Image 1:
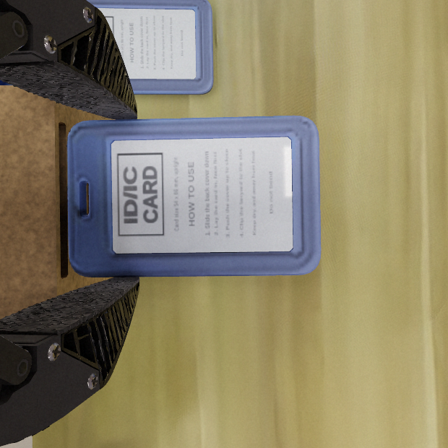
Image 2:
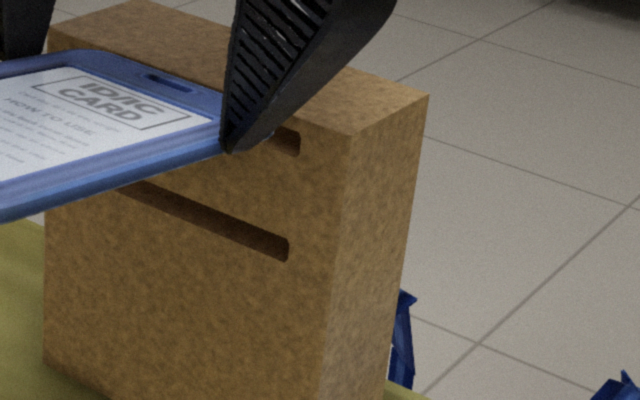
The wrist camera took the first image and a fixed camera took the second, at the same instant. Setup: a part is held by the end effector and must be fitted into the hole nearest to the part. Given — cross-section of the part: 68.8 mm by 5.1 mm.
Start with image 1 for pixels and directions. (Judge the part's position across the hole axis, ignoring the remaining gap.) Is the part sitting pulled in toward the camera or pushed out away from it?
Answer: Pulled in toward the camera, 7 mm.
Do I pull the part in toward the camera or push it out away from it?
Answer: Push it out away from the camera, 7 mm.
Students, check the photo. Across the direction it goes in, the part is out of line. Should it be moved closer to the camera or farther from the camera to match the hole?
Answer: Farther
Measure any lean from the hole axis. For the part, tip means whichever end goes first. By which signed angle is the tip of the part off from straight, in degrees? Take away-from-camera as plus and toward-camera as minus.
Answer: +7°
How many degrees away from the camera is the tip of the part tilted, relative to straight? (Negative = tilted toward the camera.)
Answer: 7°
